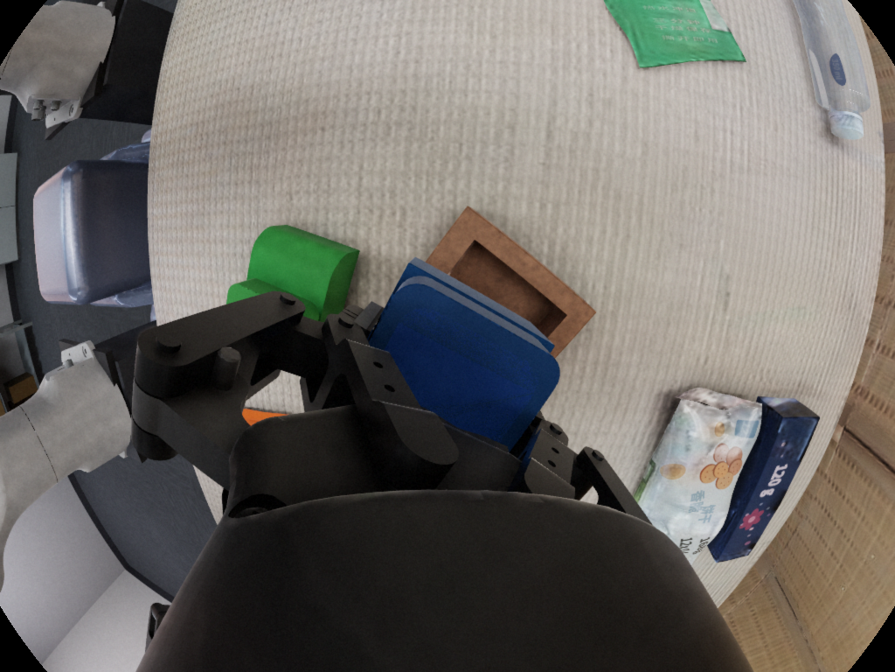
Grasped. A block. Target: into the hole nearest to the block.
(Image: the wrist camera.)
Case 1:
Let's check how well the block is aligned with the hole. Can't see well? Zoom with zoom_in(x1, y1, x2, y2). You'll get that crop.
zoom_in(240, 130, 600, 490)
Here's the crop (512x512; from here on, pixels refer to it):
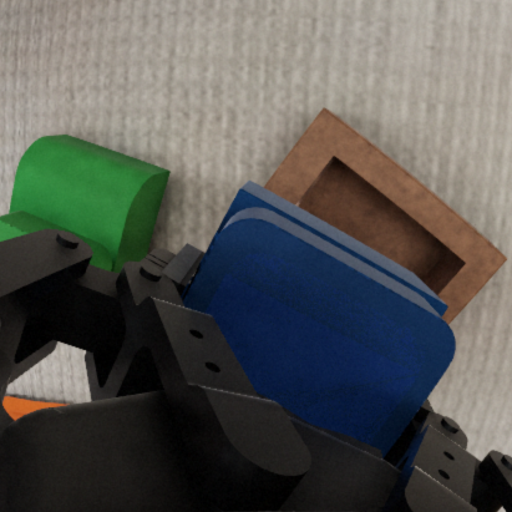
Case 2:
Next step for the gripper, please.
Swing the block's rear end 9.4° left and 5.2° away from the camera, pivoting on its leading end. Turn it 7.5° clockwise, as seen from its rear end. Move the block 16.5 mm right and 9.6 mm towards the camera. Then slide it straight in.
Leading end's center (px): (287, 308)
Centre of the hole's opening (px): (348, 273)
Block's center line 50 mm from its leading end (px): (290, 371)
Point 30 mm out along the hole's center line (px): (343, 298)
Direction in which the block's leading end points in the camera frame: [-0.03, -0.27, 0.96]
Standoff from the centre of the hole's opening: 32.0 mm
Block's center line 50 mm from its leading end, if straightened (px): (252, 376)
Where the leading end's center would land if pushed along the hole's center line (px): (300, 281)
